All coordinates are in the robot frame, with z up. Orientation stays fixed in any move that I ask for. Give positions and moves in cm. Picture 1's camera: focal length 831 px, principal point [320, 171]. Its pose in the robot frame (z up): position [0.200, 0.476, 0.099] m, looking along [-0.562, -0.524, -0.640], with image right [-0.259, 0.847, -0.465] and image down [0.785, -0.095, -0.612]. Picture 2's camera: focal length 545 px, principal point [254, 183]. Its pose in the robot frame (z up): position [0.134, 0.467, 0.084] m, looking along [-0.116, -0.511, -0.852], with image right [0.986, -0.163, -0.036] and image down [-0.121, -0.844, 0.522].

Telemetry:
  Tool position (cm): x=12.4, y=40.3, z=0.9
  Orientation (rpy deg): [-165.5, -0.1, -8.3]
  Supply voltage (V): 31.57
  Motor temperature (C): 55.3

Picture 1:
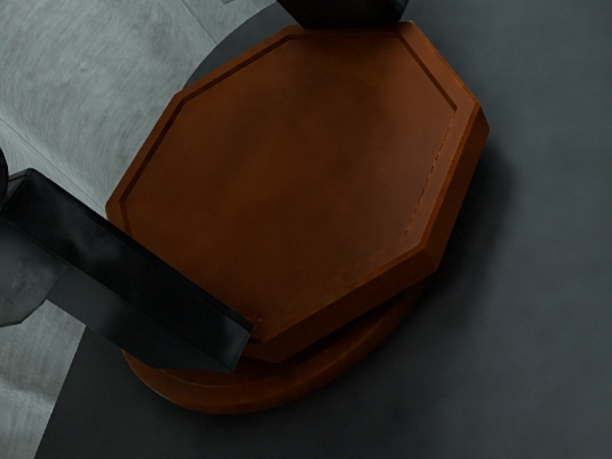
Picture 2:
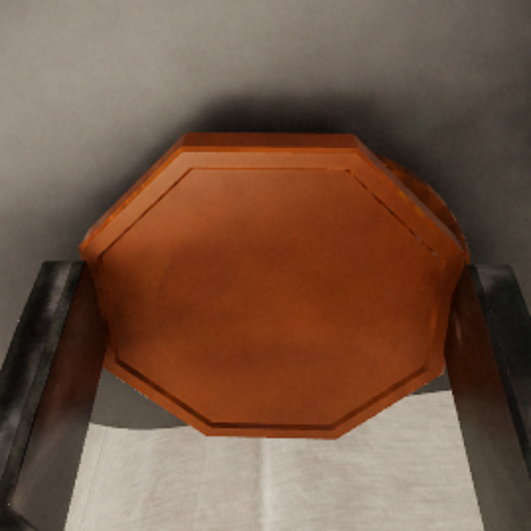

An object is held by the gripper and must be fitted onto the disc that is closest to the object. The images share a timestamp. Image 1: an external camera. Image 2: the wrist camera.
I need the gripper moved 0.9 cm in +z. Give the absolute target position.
x=12.4, y=40.3, z=1.8
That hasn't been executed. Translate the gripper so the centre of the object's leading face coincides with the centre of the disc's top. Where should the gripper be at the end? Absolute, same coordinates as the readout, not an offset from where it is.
x=12.9, y=39.6, z=0.3
